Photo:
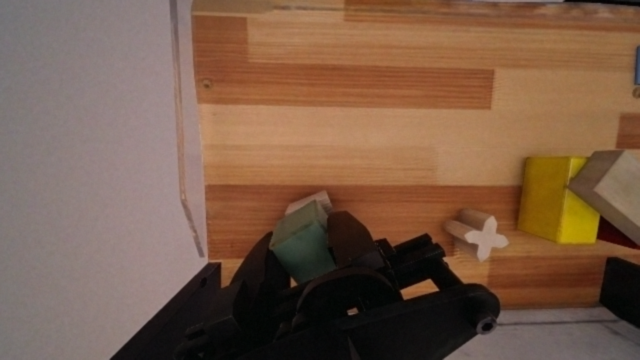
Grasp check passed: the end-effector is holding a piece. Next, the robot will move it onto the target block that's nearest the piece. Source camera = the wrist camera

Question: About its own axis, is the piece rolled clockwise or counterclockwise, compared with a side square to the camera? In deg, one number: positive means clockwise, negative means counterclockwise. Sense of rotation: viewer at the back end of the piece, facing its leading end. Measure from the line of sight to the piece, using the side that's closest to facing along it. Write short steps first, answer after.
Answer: Across its leading end, its midline runs from (289, 239) to (328, 216)
Square to the camera, that would run from (285, 228) to (331, 228)
So it's rolled about 33° counterclockwise
Final answer: -33
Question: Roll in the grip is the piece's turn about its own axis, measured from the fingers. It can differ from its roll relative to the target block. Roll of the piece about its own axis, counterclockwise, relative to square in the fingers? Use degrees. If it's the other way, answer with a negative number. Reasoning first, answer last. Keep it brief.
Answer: Across its leading end, its midline runs from (289, 239) to (328, 216)
Square in the fingers, that would run from (288, 237) to (330, 219)
So it's rolled about 8° counterclockwise
Final answer: 8
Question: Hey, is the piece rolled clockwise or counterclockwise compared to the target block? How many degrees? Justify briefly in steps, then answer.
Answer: Across its leading end, its midline runs from (289, 239) to (328, 216)
Matched to the target block, that would run from (287, 236) to (330, 220)
So it's rolled about 11° counterclockwise
Final answer: 11° counterclockwise
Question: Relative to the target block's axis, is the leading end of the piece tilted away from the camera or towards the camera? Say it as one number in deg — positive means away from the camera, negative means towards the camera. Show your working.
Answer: If it were straight, the piece would be seen about 19° from end-on
It's seen about 28° from end-on
Its back end leans 28 - 19 = 9° away from the camera, so its leading end points towards the camera
Final answer: -9
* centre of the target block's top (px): (314, 225)
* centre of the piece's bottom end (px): (309, 228)
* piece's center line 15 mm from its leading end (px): (308, 241)
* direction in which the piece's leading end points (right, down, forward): [-0.05, -0.24, 0.97]
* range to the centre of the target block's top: 13.4 cm
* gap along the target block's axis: 3.1 mm
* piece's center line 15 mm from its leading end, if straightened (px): (308, 237)
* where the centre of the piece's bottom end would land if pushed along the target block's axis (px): (309, 226)
